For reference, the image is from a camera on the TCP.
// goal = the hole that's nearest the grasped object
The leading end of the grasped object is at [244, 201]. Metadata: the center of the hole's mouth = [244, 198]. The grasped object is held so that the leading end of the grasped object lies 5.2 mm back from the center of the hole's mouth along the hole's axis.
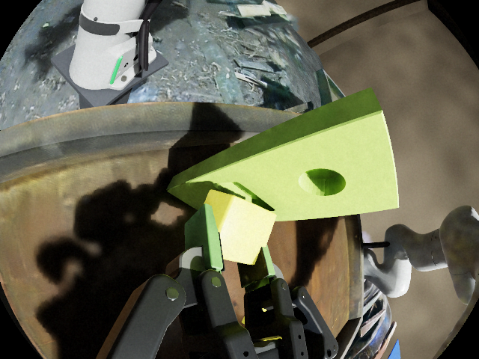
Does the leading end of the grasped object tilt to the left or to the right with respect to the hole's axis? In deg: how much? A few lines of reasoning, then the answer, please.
Leading end at [244, 201]
30 mm back along its center line: [227, 250]
If it were straight, that would be at [228, 250]
The difference has a component of 1.3 px to the left
At about 1.81 px/mm, that's 1.3 / 1.81 = 0.7 mm
Its back end leans asin(0.7 / 30) = 1° that way, so its leading end points to the right
Final answer: right, 1°
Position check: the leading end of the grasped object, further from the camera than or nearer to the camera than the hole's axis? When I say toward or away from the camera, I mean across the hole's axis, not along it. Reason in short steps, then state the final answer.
Leading end at [244, 201], hole at [244, 198]
Gap along the axis ≈ 5.2 mm
Pushed straight in, it lands at [246, 194]
Its miss has a component of 4.6 px nearer to the camera
Scale that way ≈ 0.69 px/mm
Offset = 4.6 / 0.69 = 6.7 mm
Final answer: nearer
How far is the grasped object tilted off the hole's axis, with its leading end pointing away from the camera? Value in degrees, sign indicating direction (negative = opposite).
-17
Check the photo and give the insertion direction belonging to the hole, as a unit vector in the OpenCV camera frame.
[0.29, -0.82, 0.49]
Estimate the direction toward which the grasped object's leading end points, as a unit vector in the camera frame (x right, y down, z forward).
[0.33, -0.92, 0.21]
